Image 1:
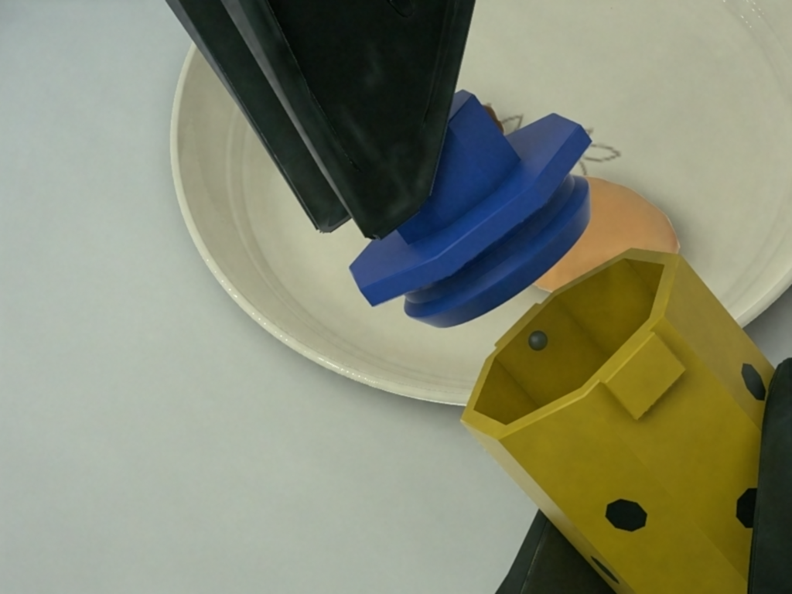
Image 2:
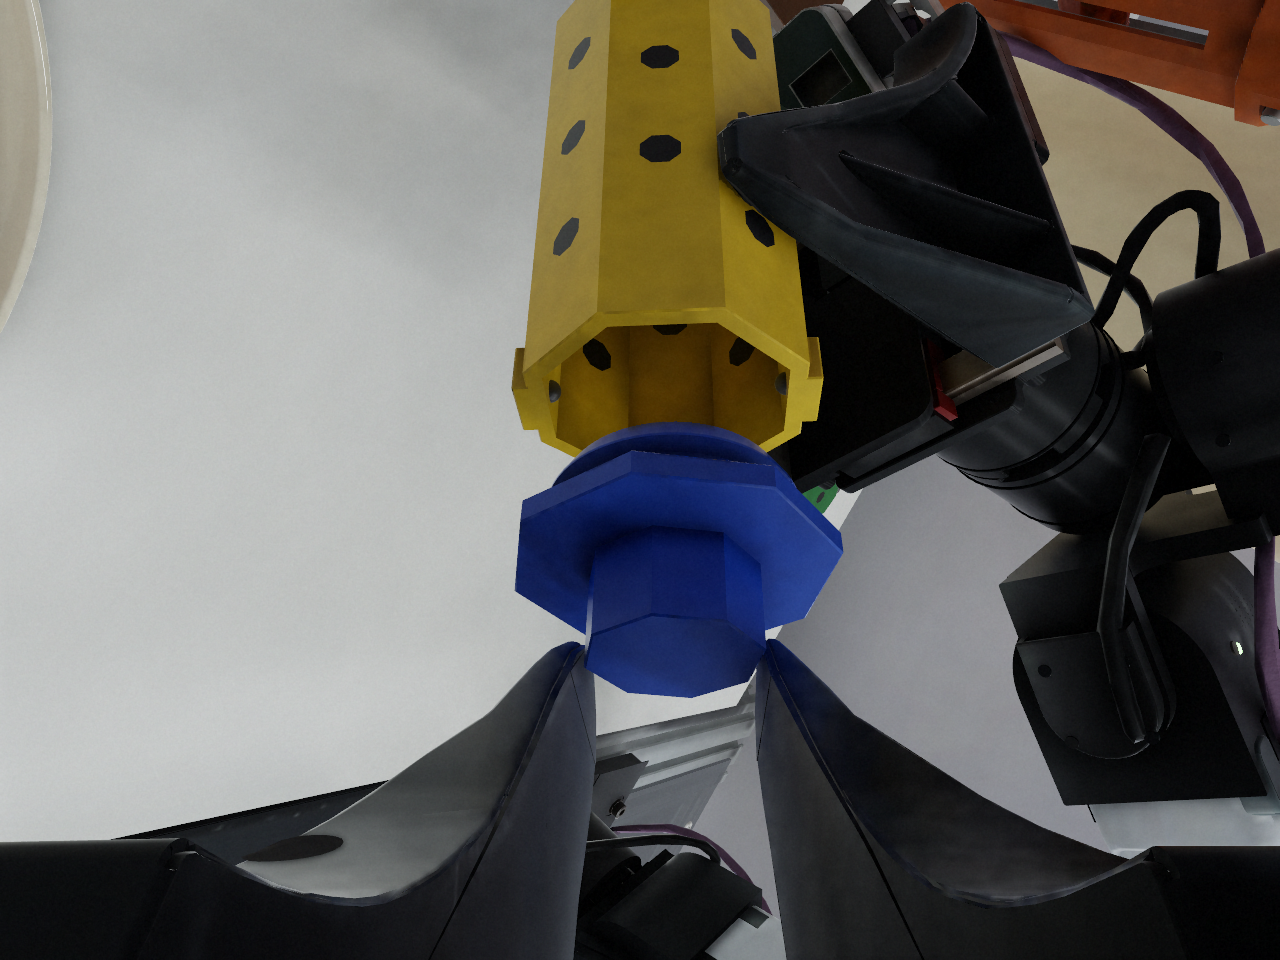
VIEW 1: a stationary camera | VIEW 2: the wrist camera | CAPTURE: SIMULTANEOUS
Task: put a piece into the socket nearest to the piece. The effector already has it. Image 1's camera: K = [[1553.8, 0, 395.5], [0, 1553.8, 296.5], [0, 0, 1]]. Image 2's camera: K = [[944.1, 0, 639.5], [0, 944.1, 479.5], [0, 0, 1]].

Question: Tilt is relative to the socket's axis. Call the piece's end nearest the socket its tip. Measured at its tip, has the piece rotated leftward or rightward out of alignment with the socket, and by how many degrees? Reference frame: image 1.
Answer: Leftward, 4°

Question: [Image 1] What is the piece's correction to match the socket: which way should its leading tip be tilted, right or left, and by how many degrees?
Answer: Right, 4 degrees

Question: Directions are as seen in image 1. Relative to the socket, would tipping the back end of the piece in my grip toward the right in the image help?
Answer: No

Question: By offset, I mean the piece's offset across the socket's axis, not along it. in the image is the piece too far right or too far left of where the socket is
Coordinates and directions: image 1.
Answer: too far right

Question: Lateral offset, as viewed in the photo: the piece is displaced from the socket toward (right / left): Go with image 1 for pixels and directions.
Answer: Right

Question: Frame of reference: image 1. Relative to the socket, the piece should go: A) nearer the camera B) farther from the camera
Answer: B

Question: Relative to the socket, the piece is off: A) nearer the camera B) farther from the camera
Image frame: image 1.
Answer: A

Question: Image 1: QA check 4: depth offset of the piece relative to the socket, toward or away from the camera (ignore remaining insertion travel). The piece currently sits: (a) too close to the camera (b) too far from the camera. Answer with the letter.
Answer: a
